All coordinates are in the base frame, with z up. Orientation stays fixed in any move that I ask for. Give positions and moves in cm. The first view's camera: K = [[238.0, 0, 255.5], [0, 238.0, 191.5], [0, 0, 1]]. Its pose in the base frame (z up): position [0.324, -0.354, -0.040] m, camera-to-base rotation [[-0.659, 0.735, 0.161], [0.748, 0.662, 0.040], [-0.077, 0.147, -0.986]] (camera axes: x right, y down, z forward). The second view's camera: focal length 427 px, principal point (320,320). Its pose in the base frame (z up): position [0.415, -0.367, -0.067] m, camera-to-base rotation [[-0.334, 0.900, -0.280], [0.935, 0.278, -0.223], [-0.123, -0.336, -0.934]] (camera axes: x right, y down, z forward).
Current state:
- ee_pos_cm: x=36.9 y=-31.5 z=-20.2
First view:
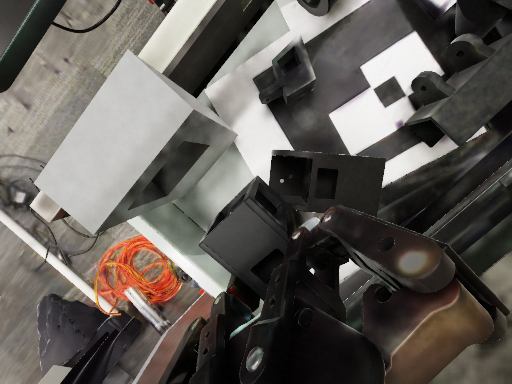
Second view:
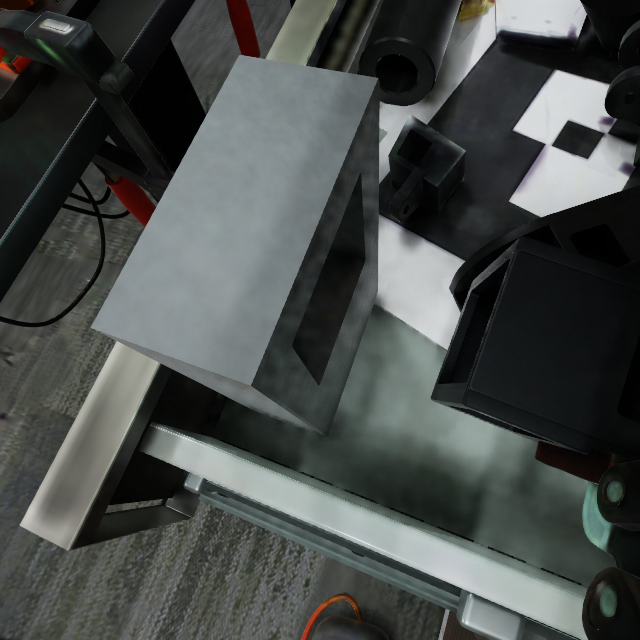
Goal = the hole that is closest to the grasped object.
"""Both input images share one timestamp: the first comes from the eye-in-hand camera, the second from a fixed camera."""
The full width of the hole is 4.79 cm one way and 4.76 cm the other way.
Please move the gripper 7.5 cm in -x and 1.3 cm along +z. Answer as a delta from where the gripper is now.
x=-7.5 y=0.0 z=1.3
